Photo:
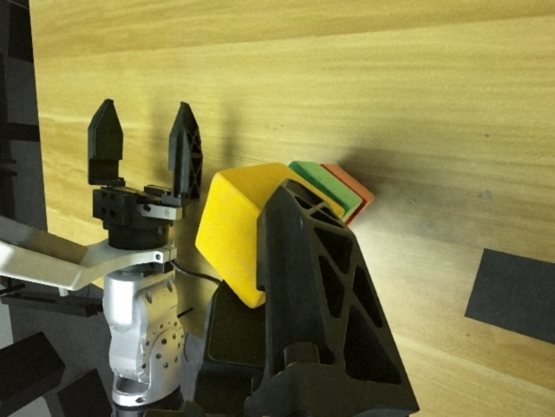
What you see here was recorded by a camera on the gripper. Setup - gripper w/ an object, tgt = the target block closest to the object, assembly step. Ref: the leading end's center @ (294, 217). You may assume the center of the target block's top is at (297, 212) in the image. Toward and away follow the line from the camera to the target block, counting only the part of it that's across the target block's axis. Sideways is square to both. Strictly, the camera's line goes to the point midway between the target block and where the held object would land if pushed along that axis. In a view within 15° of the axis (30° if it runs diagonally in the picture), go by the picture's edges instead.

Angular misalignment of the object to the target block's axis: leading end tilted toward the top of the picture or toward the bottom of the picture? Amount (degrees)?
0 degrees
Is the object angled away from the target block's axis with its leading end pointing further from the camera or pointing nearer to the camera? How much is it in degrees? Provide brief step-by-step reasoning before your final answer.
Leading end at (294, 217)
30 mm back along its center line: (251, 235)
If it were straight, that would be at (264, 229)
The difference has a component of 15.0 px further from the camera
At about 2.09 px/mm, that's 15.0 / 2.09 = 7.2 mm
Its back end leans asin(7.2 / 30) = 14° that way, so its leading end points nearer to the camera
Final answer: Nearer, 14 degrees
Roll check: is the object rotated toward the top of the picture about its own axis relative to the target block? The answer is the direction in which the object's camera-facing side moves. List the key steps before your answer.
Across its leading end, its midline runs from (266, 193) to (326, 243)
Matched to the target block, that would run from (268, 190) to (324, 246)
So it's rolled about 6° toward the top of the picture
Final answer: Yes
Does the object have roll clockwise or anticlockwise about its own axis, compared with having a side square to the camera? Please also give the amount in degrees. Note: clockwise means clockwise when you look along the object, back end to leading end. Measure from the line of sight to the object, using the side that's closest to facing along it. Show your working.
Across its leading end, its midline runs from (266, 193) to (326, 243)
Square to the camera, that would run from (278, 179) to (310, 255)
So it's rolled about 33° anticlockwise
Final answer: Anticlockwise, 33 degrees
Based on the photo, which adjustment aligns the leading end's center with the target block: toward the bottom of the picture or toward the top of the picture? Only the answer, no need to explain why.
Up
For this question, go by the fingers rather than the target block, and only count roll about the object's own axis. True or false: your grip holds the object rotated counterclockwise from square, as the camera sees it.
True
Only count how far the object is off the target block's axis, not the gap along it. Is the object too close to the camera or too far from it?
Too close
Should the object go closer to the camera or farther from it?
Farther
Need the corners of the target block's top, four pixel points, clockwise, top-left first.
(291, 159), (350, 208), (303, 263), (253, 215)
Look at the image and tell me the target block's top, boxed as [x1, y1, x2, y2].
[253, 159, 350, 263]
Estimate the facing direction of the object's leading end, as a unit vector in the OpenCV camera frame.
[0.63, -0.22, 0.74]
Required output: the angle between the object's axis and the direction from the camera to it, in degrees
39 degrees
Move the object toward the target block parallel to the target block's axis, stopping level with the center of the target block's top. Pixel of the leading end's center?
(304, 212)
